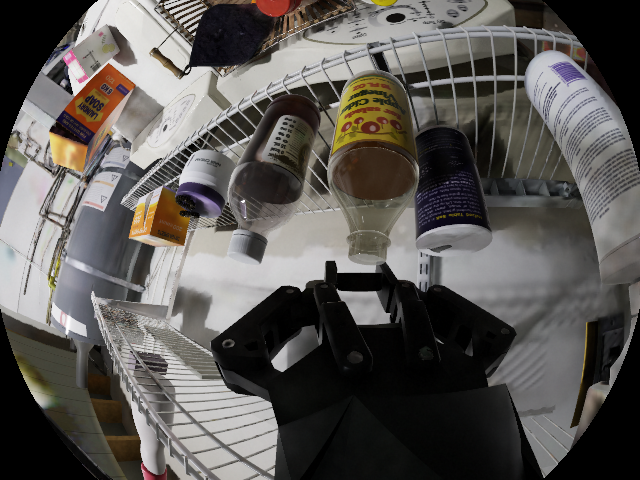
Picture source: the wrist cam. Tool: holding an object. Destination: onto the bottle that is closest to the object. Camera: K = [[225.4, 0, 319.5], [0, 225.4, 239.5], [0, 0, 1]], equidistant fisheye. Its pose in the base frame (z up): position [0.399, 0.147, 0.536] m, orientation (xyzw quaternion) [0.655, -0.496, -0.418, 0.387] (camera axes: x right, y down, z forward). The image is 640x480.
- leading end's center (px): (359,273)
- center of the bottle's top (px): (366,260)
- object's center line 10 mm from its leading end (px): (359,288)
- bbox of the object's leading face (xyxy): [337, 272, 382, 273]
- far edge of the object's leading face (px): (359,273)
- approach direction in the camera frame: [0.16, -0.92, 0.35]
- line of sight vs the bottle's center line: 73°
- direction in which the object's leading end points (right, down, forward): [0.02, -0.99, 0.17]
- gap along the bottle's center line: 6.2 mm
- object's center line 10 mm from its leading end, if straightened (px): (357,287)

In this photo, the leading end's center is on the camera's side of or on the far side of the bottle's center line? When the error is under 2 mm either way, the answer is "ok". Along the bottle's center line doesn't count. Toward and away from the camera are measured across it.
far side

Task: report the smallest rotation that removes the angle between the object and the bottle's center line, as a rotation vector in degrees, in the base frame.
[-10, 10, 0]

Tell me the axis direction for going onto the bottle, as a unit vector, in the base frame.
[0.00, 0.00, -1.00]

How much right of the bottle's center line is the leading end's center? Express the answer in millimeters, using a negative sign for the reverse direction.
-3.7

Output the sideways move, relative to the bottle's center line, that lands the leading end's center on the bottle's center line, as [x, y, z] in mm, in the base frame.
[11.0, -0.3, 0.0]

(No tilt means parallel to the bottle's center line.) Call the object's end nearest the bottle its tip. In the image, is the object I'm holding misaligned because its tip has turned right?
No

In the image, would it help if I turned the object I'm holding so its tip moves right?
Yes

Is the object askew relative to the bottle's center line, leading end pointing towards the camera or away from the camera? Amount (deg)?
towards, 12°

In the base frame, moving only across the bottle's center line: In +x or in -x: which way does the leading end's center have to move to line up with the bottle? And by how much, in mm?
+x, 11.0 mm
